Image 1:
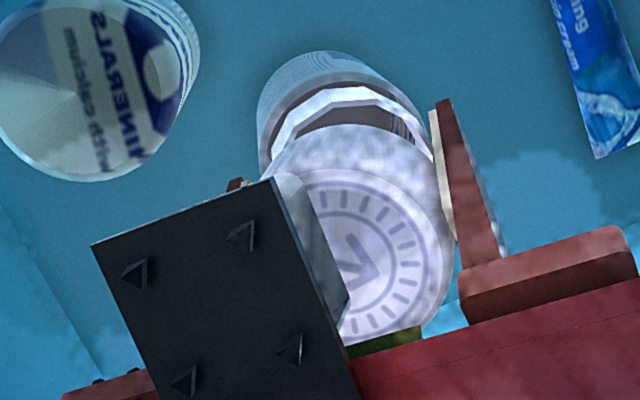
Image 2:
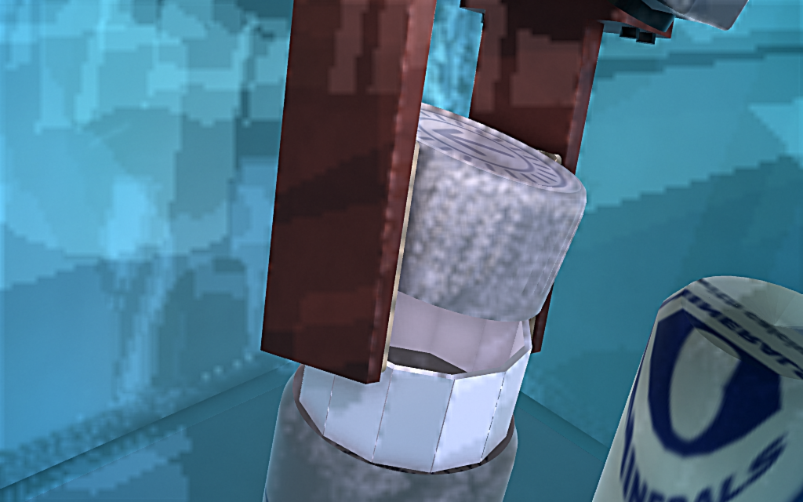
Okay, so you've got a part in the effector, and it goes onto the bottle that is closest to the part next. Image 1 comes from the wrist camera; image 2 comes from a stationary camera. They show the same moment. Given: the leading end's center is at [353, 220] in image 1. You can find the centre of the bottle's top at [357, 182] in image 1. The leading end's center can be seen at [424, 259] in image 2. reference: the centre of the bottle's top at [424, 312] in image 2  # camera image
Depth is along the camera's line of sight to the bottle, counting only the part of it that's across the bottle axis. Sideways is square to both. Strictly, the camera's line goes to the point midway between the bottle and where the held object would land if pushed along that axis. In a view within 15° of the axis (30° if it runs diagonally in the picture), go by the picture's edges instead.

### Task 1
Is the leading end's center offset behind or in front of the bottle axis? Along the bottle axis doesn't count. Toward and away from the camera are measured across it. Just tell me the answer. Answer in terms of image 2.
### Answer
Behind
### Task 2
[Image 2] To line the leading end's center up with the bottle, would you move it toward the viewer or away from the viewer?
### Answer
Toward
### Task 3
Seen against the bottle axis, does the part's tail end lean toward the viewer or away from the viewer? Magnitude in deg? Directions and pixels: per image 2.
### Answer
Away, 12°
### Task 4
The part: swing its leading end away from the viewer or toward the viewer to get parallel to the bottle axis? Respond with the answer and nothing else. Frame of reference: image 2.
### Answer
Away
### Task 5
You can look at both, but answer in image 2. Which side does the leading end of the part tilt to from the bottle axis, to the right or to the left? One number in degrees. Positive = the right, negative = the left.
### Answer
-9
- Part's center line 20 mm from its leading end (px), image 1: [341, 257]
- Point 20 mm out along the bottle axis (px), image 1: [370, 207]
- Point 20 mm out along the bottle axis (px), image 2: [447, 217]
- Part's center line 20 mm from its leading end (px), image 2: [465, 162]
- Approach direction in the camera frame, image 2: [-0.19, 0.86, 0.47]
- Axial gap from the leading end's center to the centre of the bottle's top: 7 mm
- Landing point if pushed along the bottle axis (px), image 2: [417, 291]
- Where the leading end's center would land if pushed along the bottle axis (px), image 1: [349, 211]
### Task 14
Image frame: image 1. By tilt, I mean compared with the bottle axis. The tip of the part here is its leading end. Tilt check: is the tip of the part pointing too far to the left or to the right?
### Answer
right
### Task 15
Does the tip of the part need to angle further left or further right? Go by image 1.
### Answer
Further left
